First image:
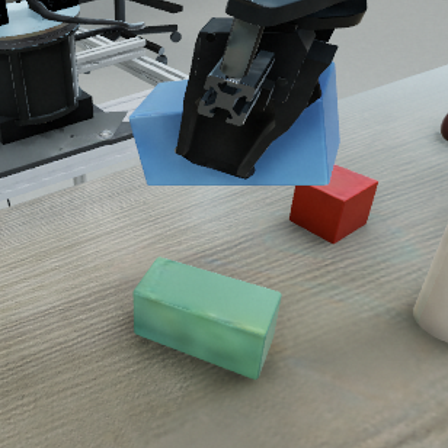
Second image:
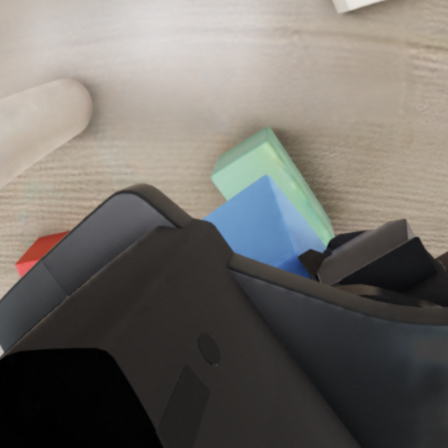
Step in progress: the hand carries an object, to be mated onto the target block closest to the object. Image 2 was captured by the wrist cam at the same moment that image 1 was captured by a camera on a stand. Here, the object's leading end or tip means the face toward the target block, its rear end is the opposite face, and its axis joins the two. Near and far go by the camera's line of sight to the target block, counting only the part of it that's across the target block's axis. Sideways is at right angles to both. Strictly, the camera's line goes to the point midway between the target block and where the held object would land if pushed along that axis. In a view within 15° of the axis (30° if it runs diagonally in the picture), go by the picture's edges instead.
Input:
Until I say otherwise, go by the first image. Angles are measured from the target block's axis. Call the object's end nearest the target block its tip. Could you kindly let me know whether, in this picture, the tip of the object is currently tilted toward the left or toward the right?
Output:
The tip is tilted toward the right.

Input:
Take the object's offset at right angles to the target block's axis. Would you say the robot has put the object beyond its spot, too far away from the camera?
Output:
No

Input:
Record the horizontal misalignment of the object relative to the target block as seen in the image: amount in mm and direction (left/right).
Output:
7.9 mm right
